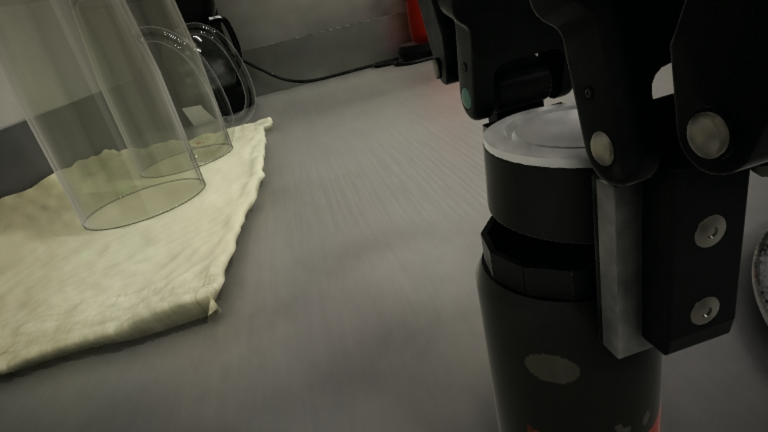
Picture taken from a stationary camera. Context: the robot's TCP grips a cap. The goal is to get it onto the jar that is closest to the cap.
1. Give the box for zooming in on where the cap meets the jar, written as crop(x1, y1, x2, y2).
crop(408, 72, 768, 432)
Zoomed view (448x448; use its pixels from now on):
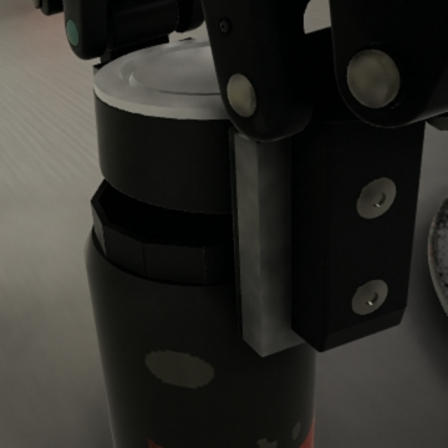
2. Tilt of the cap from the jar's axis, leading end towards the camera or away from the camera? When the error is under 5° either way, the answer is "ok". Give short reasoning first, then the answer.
If it were straight, the cap would be seen about 64° from end-on
It's seen about 66° from end-on
Its back end leans 66 - 64 = 2° away from the camera, so its leading end points towards the camera
Final answer: ok
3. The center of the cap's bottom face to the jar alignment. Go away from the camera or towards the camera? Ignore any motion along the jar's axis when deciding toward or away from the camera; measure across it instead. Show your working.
Leading end at (218, 157), jar at (191, 192)
Gap along the axis ≈ 5.3 mm
Pushed straight on, it lands at (219, 184)
Its miss has a component of 7.5 px away from the camera
Scale that way ≈ 2.63 px/mm
Offset = 7.5 / 2.63 = 2.9 mm
Final answer: towards
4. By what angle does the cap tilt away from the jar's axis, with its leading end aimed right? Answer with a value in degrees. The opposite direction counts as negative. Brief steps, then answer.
Leading end at (218, 157)
10 mm back along its center line: (219, 104)
If it were straight, that would be at (216, 104)
The difference has a component of 2.9 px right
At about 6.4 px/mm, that's 2.9 / 6.4 = 0.5 mm
Its back end leans asin(0.5 / 10) = 3° that way, so its leading end points left
Final answer: -3
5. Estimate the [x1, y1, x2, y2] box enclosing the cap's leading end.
[99, 117, 357, 214]
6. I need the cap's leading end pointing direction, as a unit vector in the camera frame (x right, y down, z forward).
[0.16, 0.90, 0.41]
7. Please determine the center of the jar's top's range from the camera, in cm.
11.2 cm
